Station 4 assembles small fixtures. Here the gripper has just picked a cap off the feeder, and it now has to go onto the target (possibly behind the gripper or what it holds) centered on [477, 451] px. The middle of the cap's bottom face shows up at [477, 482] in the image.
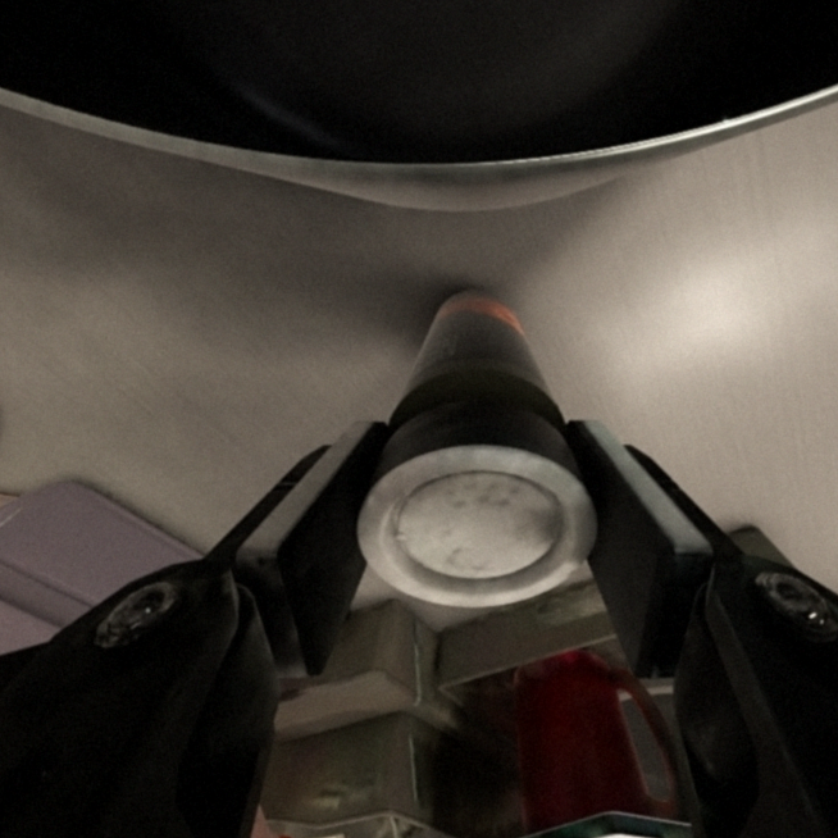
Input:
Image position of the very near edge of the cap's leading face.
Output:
[477, 399]

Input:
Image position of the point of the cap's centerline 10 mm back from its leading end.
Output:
[477, 526]

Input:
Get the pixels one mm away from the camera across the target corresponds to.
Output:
3.6

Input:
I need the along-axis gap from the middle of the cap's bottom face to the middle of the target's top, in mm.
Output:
5.9 mm

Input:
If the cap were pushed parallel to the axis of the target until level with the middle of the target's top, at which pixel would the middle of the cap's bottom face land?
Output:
[477, 462]

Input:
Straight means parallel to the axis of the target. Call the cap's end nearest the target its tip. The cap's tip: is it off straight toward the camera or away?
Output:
Toward, by 2°.

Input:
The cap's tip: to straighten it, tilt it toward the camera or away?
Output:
Away, by 2°.

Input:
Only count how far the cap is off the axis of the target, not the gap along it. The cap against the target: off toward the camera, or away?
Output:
away

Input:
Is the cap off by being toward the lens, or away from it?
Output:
Away from the lens, 3.2 mm.

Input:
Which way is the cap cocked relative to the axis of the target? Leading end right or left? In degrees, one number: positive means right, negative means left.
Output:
-1
